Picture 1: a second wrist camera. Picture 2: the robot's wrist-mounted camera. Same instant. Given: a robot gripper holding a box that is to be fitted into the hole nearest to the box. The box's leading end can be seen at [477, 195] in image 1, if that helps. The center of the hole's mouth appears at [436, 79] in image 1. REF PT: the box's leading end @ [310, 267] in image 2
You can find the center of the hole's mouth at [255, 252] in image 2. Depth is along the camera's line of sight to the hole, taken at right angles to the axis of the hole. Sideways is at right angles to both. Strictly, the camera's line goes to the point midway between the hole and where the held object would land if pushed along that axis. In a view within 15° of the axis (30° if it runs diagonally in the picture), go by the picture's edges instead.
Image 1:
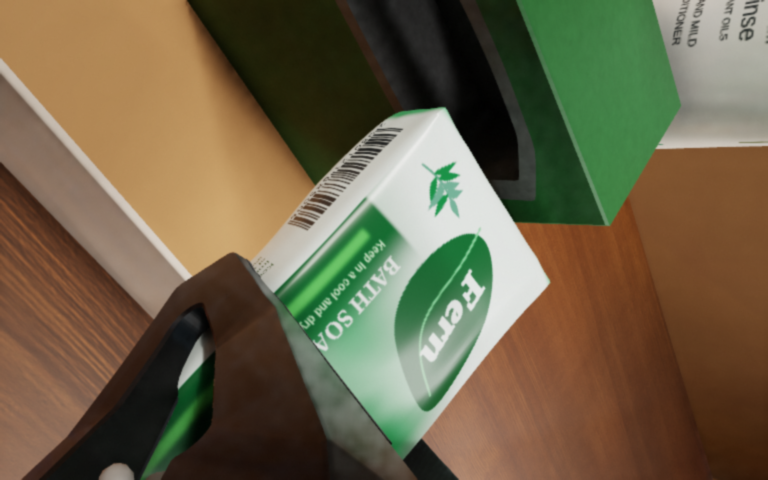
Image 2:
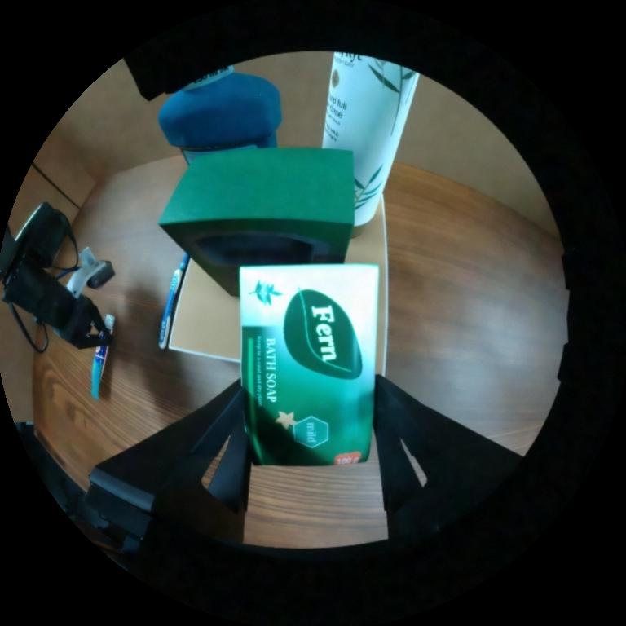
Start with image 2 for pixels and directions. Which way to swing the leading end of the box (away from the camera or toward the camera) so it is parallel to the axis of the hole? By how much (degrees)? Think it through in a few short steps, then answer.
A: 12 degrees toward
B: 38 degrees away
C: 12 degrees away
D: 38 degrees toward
If it were straight, the box would be seen about 64° from end-on
It's seen about 76° from end-on
Its tail end leans 76 - 64 = 12° away from the camera, so its leading end points toward the camera
=> C
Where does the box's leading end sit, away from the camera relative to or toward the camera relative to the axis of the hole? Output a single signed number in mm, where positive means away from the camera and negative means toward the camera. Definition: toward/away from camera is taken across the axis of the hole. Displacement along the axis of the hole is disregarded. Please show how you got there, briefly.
Image 2: leading end at [310, 267], hole at [255, 252]
Image 1: leading end at [477, 195], hole at [436, 79]
Let g be the gap along the axis, d the offset away from image 2's camera, and s the offset to the right in image 2
s ≈ 25.6 mm
In image 2 it looks 1.2 mm out along the axis: 0.88 g + 0.46 d - 0.06 s = 1.2
In image 1 it looks 25.4 mm across the axis (right is positive): -0.59 d + 0.8 s = 25.4
Solving: g = 7.5 mm, d = -8.3 mm
=> -8.3
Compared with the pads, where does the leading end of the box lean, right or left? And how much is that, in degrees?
0 degrees
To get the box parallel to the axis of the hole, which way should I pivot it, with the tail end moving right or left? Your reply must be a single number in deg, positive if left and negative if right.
+8
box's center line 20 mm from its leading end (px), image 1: [422, 258]
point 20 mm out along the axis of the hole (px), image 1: [383, 133]
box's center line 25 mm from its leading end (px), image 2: [310, 325]
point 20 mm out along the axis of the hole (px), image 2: [246, 292]
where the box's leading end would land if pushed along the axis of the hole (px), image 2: [311, 252]
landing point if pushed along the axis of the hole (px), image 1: [493, 175]
